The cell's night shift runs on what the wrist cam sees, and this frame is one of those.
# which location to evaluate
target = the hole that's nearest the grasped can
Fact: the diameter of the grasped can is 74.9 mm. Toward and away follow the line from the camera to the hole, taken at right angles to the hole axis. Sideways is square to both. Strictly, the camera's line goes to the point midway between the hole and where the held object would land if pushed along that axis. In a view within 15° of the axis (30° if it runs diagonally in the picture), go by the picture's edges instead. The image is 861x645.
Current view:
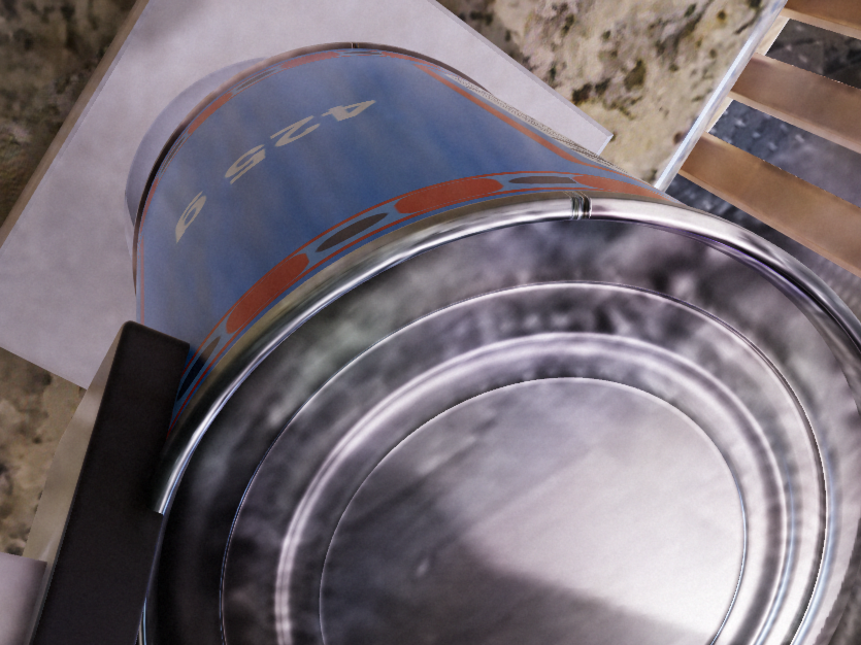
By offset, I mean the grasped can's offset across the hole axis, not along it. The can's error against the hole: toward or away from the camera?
Toward
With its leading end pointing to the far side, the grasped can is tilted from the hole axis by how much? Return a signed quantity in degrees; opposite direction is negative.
1
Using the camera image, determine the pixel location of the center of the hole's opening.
(289, 219)
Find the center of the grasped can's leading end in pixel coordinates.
(354, 262)
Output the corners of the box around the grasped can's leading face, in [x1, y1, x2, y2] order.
[132, 41, 556, 454]
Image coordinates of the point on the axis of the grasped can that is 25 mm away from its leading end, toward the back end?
(379, 306)
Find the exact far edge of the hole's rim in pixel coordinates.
(355, 350)
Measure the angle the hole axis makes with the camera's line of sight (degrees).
16
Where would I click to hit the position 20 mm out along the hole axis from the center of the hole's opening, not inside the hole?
(300, 242)
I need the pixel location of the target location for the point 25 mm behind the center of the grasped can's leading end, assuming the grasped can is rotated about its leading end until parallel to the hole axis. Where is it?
(380, 308)
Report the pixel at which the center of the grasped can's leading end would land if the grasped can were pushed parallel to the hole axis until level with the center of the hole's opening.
(298, 162)
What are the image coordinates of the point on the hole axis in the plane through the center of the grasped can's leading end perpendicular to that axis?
(341, 335)
